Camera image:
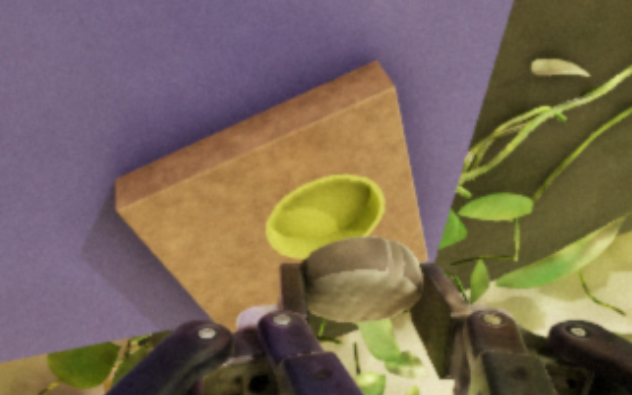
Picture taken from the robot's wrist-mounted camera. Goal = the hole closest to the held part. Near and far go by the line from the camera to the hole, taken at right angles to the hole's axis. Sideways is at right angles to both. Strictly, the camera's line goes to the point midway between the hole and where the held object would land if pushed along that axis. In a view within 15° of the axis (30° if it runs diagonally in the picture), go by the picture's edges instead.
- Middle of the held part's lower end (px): [355, 262]
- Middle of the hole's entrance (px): [325, 220]
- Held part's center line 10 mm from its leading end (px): [358, 287]
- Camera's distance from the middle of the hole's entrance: 19.4 cm
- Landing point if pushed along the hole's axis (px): [333, 210]
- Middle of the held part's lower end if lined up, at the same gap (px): [347, 272]

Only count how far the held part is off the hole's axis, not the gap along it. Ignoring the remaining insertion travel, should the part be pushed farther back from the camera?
Yes.

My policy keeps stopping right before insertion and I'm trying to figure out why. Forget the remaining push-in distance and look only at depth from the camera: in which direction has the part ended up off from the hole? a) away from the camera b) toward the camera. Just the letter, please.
b

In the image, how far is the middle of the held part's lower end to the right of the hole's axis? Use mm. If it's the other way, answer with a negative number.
3.8

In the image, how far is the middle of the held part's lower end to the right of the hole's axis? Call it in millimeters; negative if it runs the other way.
3.8

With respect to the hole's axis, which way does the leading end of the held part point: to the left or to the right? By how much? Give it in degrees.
14° right

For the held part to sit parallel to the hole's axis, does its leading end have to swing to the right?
No
